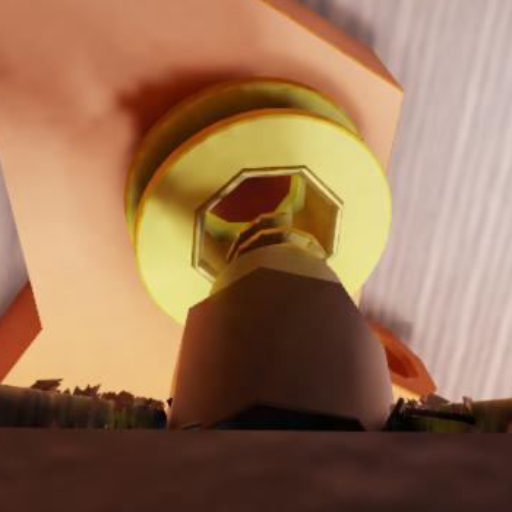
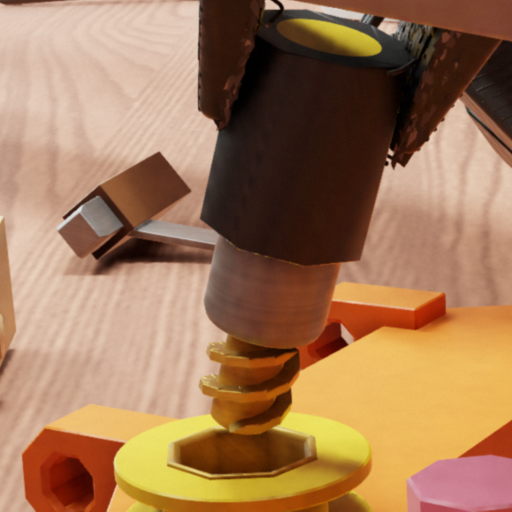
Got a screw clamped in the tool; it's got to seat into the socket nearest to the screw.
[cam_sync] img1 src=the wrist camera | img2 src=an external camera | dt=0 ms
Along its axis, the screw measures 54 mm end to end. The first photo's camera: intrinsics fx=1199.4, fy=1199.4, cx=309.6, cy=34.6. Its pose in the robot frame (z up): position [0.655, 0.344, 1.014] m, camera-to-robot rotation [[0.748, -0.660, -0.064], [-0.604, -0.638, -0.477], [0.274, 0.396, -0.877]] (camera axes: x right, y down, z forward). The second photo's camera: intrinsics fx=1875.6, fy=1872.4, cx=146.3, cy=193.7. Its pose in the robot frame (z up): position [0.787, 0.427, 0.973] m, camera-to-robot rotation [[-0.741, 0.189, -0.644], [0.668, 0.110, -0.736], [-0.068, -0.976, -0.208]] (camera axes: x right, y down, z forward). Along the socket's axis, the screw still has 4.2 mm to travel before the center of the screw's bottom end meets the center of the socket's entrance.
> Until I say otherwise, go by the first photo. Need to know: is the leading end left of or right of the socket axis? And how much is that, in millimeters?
0.1 mm right
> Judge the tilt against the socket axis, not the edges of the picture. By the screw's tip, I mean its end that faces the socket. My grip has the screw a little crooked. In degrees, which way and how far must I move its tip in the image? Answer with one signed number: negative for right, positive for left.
9°
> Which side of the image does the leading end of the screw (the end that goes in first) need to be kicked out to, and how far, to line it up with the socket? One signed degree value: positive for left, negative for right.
9°
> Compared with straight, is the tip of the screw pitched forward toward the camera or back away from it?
The tip is pitched back away from the camera.
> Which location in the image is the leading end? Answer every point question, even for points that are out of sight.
(277, 253)
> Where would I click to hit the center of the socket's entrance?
(268, 235)
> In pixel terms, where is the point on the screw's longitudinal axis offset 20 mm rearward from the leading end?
(277, 328)
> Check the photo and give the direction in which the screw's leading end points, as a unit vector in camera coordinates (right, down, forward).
[-0.03, -0.23, 0.97]
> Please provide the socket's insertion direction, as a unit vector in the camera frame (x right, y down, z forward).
[-0.27, -0.40, 0.88]
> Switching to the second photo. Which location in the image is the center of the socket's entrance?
(242, 449)
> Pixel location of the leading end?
(239, 418)
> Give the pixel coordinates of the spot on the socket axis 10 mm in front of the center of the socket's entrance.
(237, 376)
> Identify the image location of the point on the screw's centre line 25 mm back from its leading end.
(279, 248)
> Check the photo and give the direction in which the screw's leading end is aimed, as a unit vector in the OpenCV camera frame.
[-0.18, 0.91, 0.37]
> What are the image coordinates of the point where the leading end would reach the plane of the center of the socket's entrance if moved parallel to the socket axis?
(241, 448)
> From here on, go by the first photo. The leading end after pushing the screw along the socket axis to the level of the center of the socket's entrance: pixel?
(268, 235)
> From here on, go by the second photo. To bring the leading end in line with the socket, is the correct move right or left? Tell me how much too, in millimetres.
0.1 mm right
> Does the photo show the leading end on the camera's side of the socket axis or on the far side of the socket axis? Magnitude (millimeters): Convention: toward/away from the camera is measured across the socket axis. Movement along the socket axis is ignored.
0.1 mm to the far side
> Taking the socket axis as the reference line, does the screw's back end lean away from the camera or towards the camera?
towards
